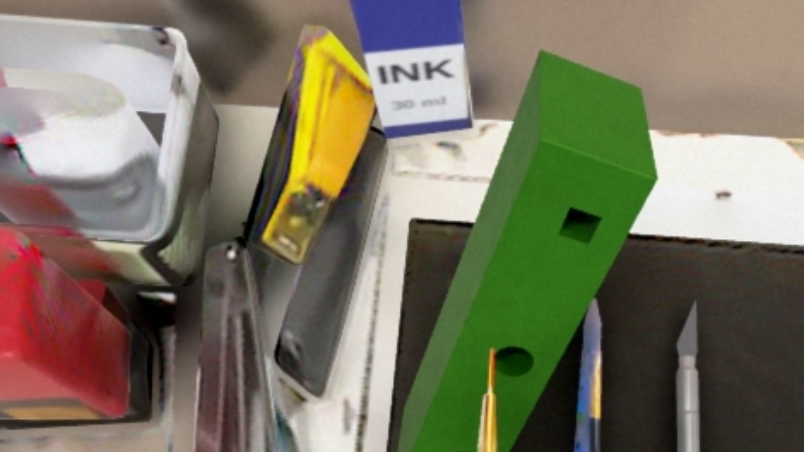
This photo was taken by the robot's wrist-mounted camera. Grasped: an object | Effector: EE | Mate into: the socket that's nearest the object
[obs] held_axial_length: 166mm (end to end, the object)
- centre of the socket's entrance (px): (513, 361)
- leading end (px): (492, 349)
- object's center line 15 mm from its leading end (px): (490, 403)
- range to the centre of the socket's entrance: 21.2 cm
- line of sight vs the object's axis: 56 degrees
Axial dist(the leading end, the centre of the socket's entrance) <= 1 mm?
no
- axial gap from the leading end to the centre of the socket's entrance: 7.3 mm
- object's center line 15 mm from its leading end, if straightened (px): (490, 393)
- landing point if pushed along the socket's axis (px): (493, 330)
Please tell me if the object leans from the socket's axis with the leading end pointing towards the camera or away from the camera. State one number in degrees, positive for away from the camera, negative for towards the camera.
-14
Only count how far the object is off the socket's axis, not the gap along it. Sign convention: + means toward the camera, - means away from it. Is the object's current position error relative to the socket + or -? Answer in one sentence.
The error is +.
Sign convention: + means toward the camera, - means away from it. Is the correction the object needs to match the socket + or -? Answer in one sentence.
The correction is -.
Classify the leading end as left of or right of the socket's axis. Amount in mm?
left, 5.3 mm
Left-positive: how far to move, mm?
-5.3 mm
